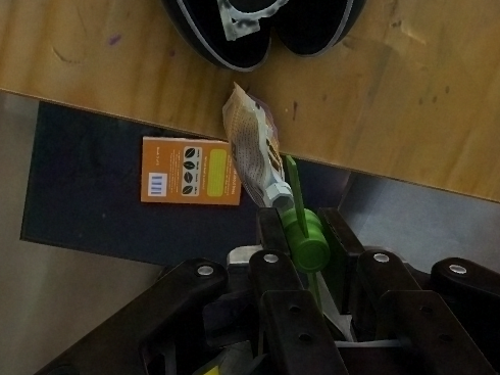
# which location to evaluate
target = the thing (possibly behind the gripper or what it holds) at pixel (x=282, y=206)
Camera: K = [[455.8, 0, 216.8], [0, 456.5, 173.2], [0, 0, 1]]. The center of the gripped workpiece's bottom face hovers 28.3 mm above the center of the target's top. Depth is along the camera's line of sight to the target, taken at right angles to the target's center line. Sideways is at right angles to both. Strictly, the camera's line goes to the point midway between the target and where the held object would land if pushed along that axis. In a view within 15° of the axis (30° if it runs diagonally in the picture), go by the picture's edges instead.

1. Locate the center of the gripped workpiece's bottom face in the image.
(296, 229)
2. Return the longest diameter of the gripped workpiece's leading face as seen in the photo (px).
50 px
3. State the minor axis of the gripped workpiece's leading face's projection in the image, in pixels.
43 px
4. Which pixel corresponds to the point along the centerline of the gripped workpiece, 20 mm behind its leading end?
(312, 257)
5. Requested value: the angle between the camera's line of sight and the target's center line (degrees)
26.5 deg
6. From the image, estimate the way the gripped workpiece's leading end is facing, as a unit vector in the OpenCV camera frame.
[-0.10, -0.33, 0.94]
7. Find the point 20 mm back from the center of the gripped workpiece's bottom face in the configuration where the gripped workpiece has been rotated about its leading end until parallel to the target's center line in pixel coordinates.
(311, 256)
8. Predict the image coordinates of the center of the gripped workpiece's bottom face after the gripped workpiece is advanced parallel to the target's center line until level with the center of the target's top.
(279, 200)
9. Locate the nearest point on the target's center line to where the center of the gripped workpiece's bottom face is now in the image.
(299, 236)
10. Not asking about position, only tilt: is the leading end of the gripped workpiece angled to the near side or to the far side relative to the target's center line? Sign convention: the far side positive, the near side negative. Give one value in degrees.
-0.8
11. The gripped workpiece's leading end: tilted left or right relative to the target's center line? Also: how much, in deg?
Left, 0.3 deg
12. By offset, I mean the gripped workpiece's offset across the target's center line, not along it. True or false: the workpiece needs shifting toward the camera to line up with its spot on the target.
False
